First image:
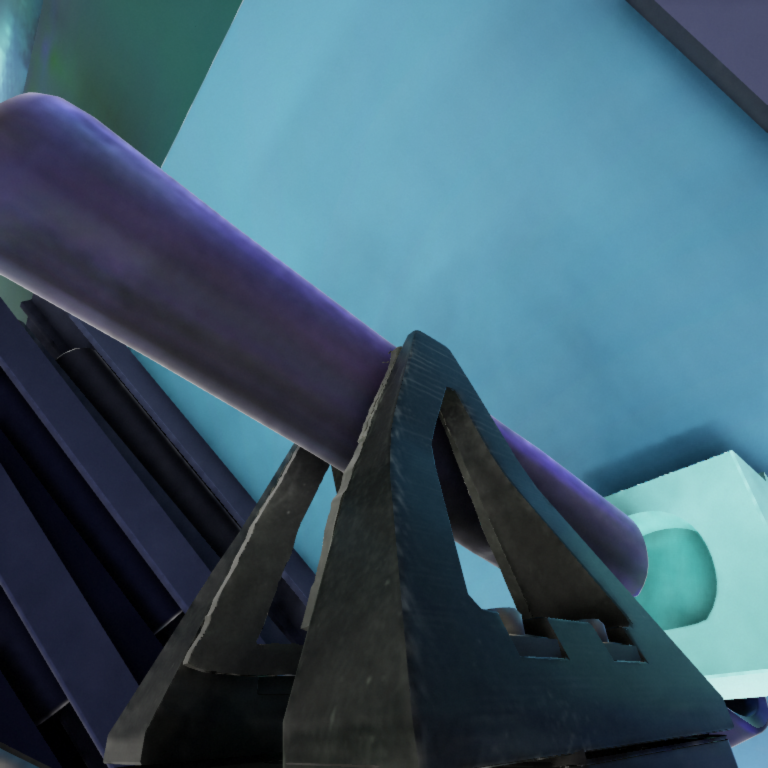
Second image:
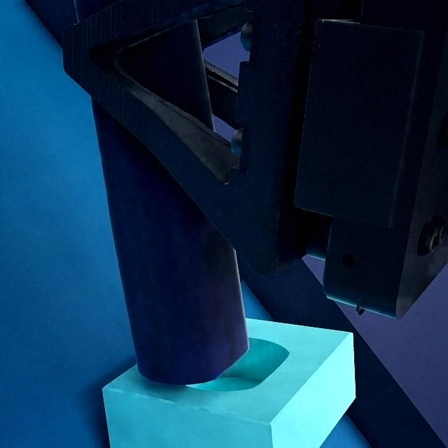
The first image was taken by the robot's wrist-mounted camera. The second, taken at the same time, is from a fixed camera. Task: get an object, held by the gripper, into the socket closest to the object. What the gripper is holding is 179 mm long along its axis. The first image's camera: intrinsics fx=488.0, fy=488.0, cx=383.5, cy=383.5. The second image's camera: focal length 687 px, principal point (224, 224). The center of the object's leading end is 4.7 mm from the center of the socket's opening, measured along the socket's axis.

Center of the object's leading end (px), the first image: (597, 561)
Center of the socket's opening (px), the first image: (646, 572)
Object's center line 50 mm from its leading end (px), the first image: (490, 490)
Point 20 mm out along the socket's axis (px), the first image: (608, 550)
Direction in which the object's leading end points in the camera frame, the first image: [0.76, 0.53, 0.38]
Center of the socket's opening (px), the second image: (229, 361)
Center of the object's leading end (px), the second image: (194, 361)
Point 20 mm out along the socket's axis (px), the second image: (224, 301)
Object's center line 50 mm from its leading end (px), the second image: (167, 199)
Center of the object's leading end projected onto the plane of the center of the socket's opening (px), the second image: (196, 375)
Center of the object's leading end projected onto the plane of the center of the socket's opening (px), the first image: (606, 566)
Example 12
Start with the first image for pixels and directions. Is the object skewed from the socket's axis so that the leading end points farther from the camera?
No
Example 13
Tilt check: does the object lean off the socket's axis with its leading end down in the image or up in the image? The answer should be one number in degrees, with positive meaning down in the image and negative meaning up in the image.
3
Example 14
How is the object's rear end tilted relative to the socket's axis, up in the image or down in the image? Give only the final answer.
Up
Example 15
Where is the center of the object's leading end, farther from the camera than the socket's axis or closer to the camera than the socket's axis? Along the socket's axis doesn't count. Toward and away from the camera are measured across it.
Farther
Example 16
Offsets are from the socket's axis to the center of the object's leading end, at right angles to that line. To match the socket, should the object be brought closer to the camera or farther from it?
Closer
